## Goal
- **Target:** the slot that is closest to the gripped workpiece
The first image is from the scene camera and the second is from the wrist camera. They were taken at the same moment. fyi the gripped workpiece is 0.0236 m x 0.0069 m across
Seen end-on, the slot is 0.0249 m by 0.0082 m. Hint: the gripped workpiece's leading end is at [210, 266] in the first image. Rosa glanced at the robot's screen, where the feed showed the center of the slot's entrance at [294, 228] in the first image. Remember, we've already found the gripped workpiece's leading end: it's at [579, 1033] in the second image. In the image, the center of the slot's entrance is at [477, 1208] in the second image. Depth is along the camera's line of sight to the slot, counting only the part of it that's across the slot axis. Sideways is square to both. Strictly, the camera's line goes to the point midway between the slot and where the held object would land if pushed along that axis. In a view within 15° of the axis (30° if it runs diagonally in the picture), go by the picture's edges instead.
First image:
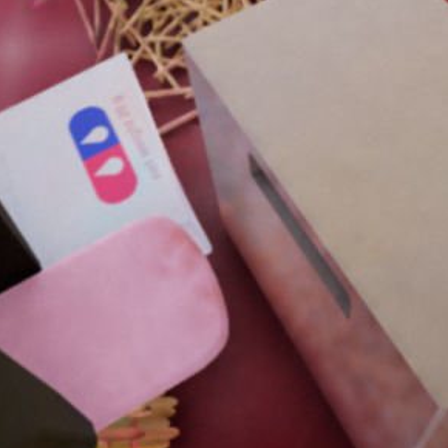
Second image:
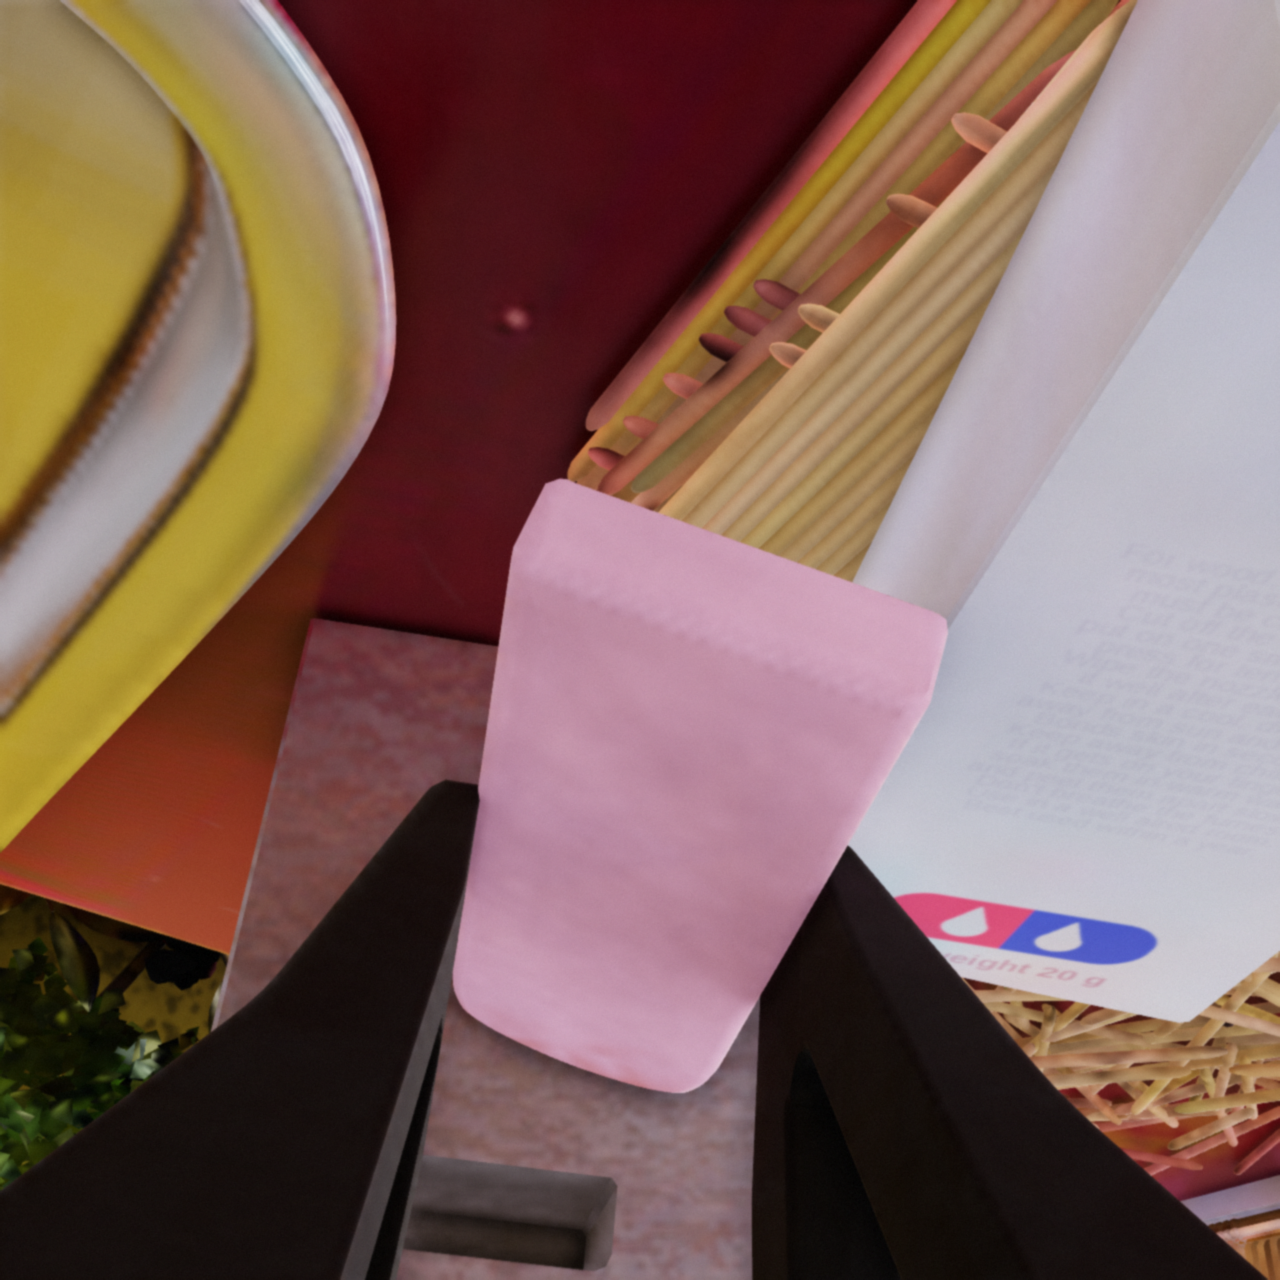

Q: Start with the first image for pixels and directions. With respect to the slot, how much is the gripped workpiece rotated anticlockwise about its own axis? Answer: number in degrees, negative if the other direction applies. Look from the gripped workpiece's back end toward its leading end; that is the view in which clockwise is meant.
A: -14

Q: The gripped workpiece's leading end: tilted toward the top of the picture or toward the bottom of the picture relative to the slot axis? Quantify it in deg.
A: up, 1 degree

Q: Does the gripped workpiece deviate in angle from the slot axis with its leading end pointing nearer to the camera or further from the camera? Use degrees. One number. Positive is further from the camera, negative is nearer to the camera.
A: -1

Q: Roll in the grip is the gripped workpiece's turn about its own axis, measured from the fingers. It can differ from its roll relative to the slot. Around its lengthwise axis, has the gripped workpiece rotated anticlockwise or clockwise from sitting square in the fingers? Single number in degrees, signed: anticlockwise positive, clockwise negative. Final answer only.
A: -14

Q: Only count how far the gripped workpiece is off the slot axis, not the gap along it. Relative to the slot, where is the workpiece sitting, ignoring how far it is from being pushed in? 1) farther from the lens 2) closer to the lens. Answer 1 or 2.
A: 1
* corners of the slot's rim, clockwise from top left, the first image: [247, 147], [351, 298], [349, 321], [251, 175]
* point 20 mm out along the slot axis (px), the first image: [168, 297]
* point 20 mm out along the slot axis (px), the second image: [496, 1149]
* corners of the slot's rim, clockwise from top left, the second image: [347, 1145], [618, 1178], [610, 1273], [329, 1240]
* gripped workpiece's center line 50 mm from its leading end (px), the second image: [679, 742]
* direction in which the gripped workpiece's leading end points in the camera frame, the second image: [-0.16, 0.57, 0.81]
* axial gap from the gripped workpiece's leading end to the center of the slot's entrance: 0.012 m
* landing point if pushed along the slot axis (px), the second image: [563, 1075]
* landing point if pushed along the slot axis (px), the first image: [274, 231]
